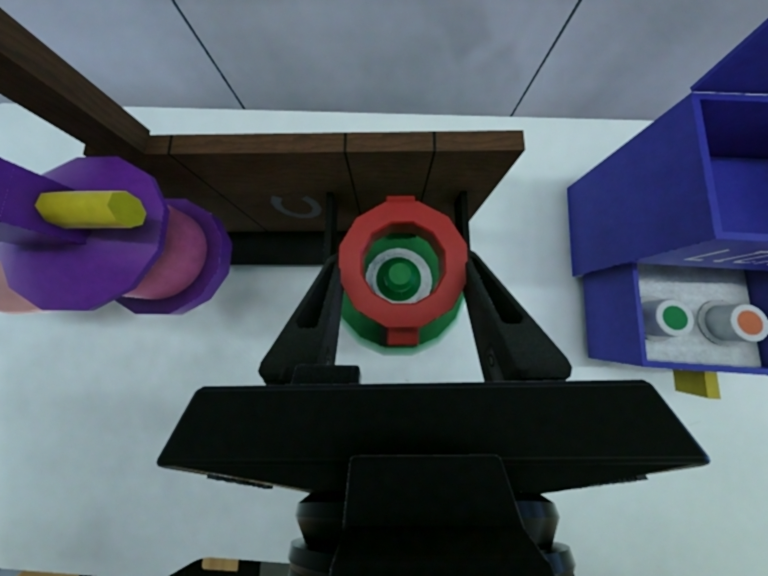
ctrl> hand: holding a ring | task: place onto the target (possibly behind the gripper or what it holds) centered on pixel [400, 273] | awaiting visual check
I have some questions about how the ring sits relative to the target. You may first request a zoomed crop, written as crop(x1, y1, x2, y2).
crop(260, 140, 490, 370)
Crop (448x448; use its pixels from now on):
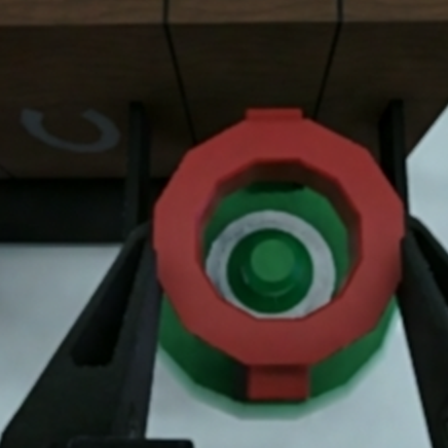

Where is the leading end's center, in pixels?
[275, 250]

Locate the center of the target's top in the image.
[272, 260]

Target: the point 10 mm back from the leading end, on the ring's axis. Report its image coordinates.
[277, 241]

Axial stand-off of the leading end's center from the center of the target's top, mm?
Can't tell exactly when looking along the axis: roughly 11 to 27 mm. A look from the side would help.

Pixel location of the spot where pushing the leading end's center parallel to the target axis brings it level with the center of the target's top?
[271, 266]

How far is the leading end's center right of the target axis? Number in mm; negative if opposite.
-0.5

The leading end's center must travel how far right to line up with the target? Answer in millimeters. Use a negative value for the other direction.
0.5

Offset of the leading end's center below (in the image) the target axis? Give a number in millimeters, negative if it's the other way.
2.1

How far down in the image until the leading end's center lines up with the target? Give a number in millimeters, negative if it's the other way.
-2.1

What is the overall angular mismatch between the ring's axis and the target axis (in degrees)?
1 deg
